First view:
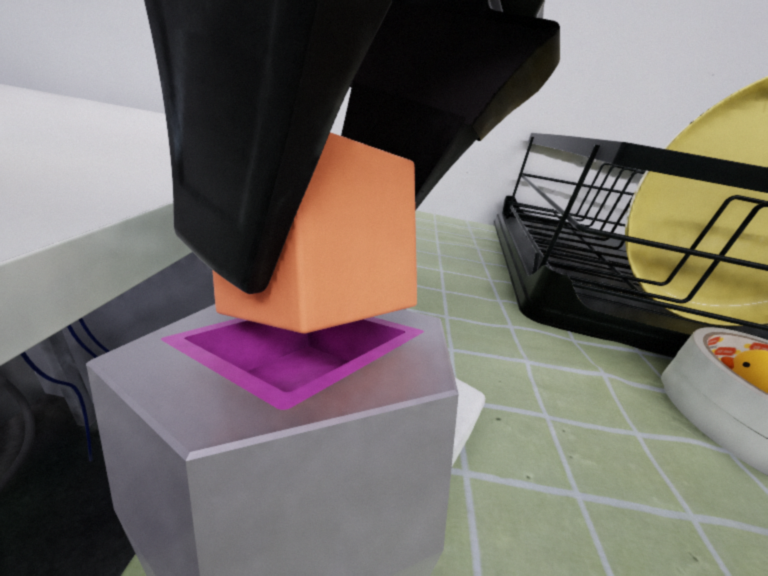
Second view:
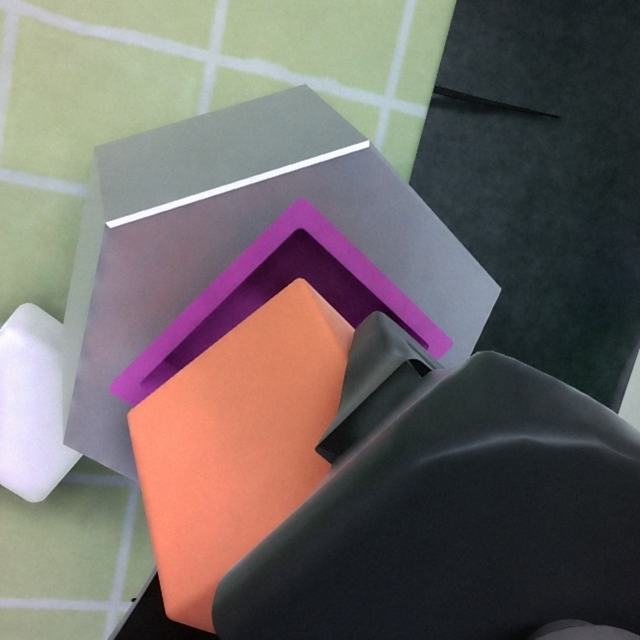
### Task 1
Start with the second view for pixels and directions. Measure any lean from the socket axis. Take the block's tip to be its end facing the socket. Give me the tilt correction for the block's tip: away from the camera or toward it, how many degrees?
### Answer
Away from the camera, 7.7°
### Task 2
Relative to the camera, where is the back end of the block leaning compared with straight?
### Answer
Away from the camera
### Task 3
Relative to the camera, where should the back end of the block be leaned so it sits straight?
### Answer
Toward the camera
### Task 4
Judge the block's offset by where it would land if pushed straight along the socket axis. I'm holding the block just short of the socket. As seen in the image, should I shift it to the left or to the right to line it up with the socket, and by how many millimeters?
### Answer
To the right, 4.7 mm
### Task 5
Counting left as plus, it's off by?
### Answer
4.7 mm
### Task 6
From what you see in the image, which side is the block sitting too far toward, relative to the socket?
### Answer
The left
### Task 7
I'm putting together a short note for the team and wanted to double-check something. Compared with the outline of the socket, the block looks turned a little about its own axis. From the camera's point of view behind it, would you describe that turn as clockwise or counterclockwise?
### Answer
Clockwise
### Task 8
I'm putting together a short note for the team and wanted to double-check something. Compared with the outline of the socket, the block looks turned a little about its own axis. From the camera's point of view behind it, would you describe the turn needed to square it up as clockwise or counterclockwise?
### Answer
Counterclockwise
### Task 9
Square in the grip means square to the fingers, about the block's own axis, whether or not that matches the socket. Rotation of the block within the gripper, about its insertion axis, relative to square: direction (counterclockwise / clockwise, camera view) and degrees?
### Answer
clockwise, 10.3°
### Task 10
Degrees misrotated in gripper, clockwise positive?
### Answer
+10.3°
